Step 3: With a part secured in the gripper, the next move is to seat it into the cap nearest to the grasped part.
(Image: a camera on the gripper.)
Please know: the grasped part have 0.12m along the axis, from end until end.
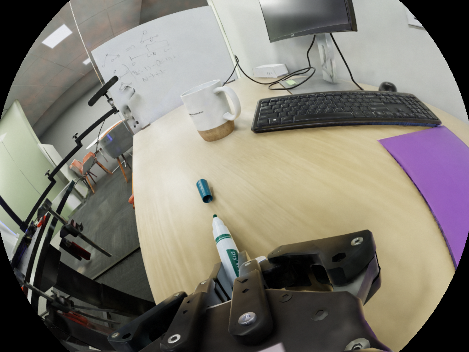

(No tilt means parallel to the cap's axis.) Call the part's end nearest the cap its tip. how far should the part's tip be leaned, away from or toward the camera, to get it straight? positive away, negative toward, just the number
-2.9°
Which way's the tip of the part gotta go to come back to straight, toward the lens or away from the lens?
Toward
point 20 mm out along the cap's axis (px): (211, 209)
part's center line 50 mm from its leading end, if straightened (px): (229, 250)
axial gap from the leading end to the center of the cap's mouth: 33.8 mm
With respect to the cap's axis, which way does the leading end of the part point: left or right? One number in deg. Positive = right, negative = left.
1.5
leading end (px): (214, 215)
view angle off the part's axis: 45.0 degrees
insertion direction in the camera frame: [-0.36, -0.52, 0.77]
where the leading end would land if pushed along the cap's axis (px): (206, 196)
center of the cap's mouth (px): (207, 199)
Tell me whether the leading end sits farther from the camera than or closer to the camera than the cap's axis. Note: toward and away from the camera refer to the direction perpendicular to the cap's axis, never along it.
closer
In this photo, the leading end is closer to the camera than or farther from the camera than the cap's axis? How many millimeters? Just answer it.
closer, 4.1 mm
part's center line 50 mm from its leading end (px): (227, 250)
